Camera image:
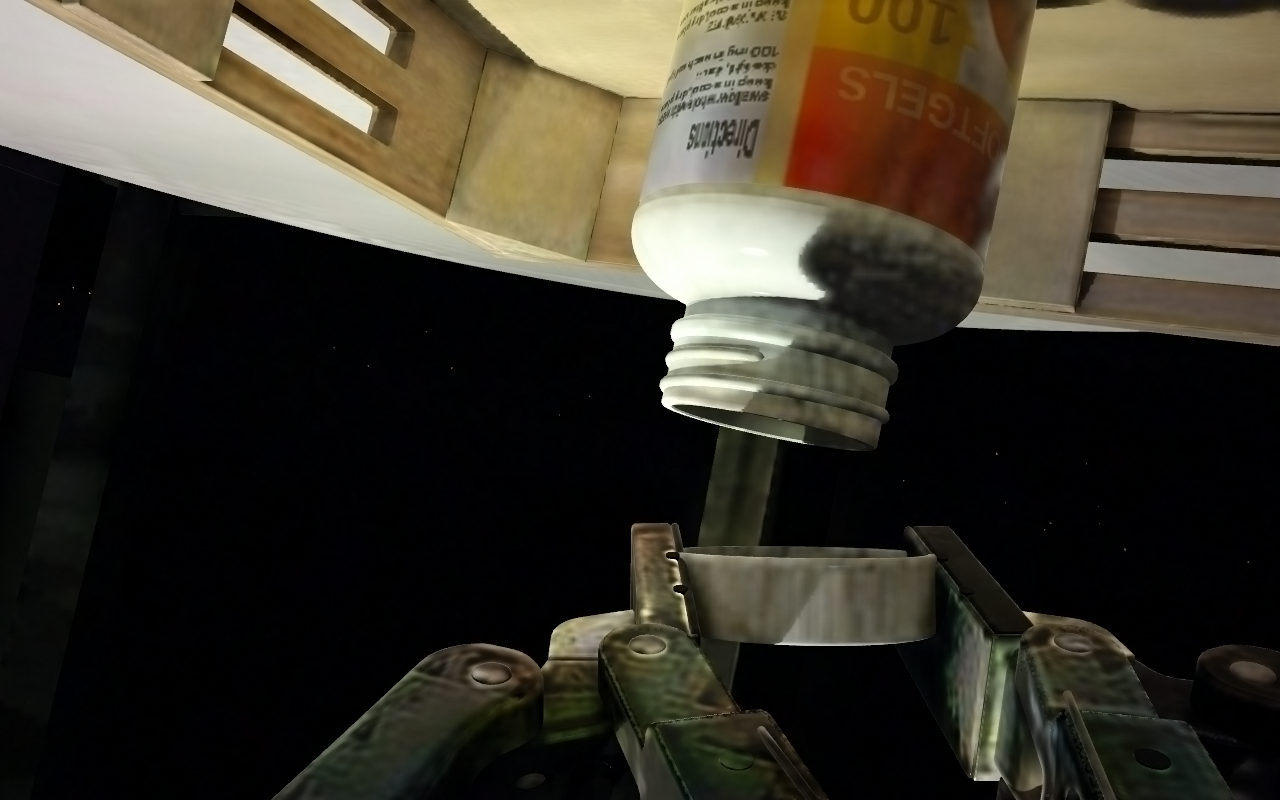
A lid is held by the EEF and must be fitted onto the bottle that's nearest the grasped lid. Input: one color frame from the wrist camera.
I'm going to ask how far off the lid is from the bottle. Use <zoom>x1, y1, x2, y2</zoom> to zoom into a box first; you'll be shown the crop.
<zoom>590, 220, 1170, 800</zoom>
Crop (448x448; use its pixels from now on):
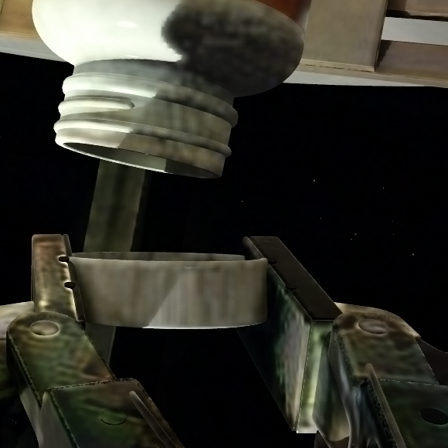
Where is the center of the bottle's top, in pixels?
(137, 160)
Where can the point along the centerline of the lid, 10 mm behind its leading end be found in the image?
(162, 308)
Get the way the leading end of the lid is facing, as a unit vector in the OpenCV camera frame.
[0.01, -1.00, 0.10]
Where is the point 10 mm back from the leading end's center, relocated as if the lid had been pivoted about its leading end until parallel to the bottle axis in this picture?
(151, 306)
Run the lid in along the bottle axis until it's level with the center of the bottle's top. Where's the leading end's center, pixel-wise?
(180, 166)
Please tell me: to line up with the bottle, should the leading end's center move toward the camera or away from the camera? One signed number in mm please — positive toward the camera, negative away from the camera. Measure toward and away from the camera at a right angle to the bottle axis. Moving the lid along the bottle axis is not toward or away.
-5.6
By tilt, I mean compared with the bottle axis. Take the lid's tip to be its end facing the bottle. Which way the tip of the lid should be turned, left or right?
It should be turned to the right.
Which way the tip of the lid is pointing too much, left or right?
It points too much to the left.
